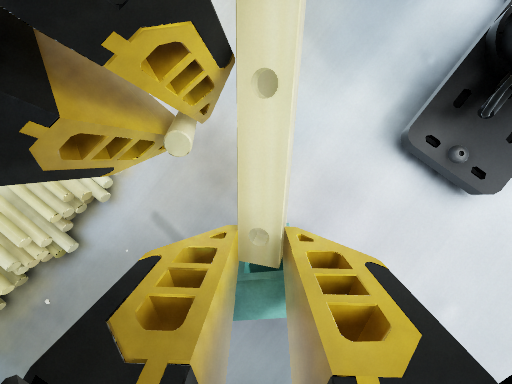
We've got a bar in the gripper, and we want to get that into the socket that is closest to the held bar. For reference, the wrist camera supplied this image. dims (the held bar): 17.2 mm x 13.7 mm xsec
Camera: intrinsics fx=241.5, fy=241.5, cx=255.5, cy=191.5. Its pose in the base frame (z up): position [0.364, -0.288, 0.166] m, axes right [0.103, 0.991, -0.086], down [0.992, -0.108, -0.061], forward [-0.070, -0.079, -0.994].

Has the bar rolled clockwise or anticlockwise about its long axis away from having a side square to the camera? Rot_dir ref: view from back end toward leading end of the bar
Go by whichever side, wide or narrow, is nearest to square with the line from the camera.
clockwise

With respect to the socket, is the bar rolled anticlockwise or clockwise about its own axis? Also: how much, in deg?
clockwise, 13 deg
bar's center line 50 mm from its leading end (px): (266, 136)
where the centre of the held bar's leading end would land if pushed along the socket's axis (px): (264, 273)
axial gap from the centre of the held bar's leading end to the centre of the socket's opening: 10.9 mm
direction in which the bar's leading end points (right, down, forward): [-0.02, 0.91, 0.41]

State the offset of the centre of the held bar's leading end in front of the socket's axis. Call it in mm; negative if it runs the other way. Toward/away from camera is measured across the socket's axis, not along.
8.7

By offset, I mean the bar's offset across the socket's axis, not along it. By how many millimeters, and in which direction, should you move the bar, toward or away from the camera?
8.7 mm away from the camera

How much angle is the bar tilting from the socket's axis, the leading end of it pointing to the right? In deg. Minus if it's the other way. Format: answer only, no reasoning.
-9

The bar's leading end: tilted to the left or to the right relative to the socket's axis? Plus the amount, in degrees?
left, 9 deg

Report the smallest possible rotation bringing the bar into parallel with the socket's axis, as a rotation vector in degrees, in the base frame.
[4, 2, 8]
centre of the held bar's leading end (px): (261, 254)

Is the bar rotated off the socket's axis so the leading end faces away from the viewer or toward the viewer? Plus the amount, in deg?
toward, 1 deg

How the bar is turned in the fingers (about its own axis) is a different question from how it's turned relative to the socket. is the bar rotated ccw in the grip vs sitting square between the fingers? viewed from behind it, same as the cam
no

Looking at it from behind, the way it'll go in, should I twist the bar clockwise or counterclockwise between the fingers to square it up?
counterclockwise
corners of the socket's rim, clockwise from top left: (246, 250), (283, 247), (285, 270), (243, 273)

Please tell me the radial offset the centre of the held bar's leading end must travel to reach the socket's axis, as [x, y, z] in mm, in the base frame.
[-4.4, 0.0, -7.6]

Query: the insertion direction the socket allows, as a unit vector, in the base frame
[0.87, 0.00, -0.50]
